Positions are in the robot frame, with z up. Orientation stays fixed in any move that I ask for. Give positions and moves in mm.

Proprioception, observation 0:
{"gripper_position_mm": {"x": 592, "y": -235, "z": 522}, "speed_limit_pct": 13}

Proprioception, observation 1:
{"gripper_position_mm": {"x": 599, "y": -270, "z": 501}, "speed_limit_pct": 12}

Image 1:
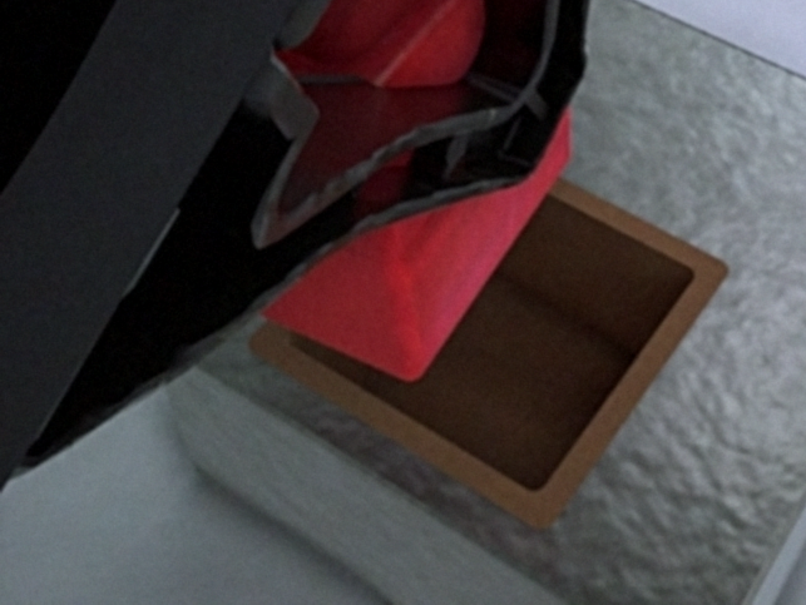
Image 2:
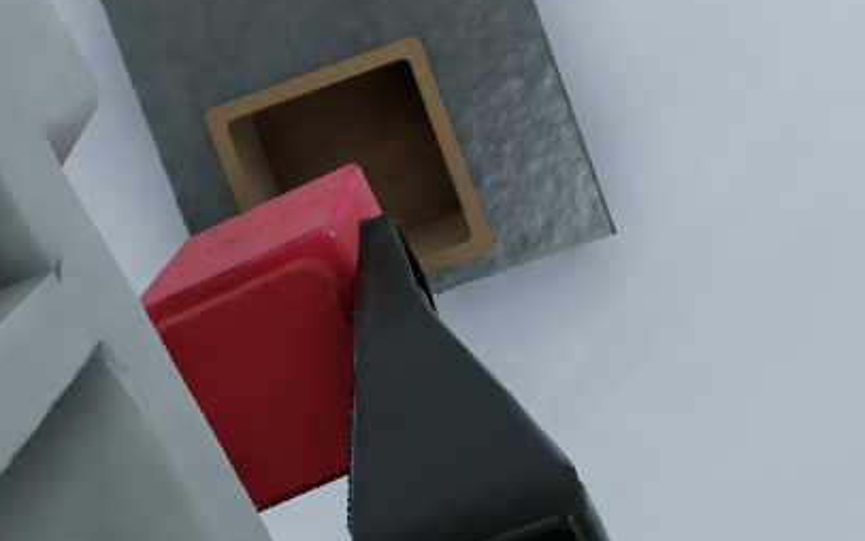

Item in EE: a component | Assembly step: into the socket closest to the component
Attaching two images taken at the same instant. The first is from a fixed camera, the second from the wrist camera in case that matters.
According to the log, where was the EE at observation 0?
{"x": 592, "y": -235, "z": 522}

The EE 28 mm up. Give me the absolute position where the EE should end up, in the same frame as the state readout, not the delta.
{"x": 599, "y": -270, "z": 529}
